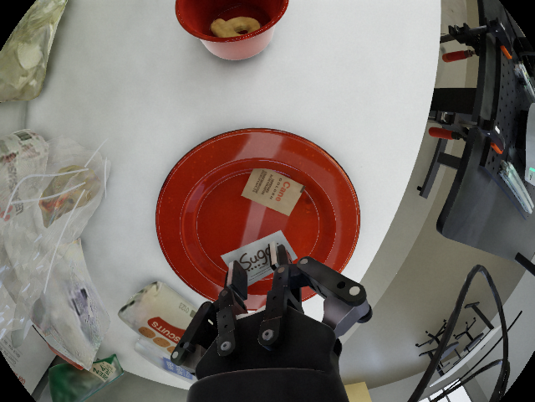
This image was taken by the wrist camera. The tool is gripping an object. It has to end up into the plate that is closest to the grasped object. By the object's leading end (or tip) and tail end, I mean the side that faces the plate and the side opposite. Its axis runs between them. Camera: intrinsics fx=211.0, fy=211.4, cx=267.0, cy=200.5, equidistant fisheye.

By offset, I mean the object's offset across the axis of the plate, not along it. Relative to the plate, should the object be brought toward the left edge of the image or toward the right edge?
It should be brought toward the left edge.

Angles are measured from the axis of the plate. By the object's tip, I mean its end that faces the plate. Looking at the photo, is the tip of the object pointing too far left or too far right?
It's pointing too far right.

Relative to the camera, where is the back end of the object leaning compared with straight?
Toward the camera

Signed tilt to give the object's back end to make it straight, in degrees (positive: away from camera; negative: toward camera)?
+8°

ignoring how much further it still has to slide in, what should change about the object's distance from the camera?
make it farther

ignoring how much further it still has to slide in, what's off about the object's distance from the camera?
it's too close
